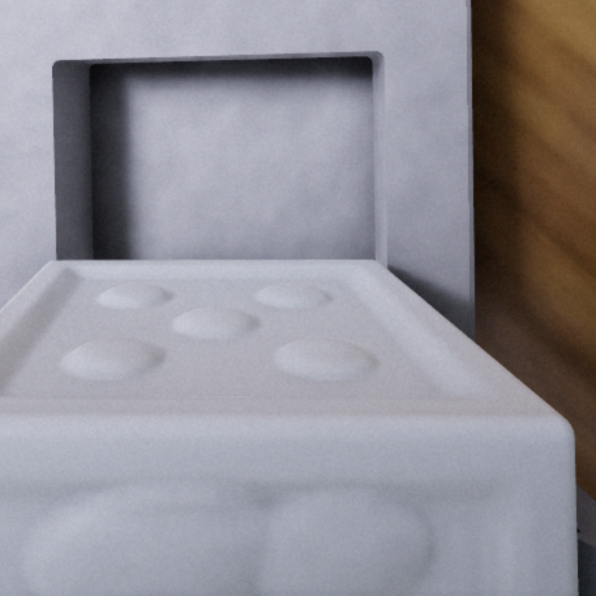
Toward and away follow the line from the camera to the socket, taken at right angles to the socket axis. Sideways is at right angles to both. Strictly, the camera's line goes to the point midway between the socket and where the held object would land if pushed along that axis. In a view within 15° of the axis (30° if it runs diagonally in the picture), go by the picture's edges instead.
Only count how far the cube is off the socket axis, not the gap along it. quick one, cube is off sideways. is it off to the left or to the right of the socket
to the right

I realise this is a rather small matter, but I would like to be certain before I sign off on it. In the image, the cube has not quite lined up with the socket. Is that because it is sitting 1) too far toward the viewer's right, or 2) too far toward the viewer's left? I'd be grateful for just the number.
1

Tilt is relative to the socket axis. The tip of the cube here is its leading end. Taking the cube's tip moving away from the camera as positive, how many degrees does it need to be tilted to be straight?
-6.0°

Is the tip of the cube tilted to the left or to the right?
The tip is tilted to the left.

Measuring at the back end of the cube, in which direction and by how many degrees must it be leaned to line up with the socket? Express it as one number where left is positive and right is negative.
+8.2°

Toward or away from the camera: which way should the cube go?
Toward the camera
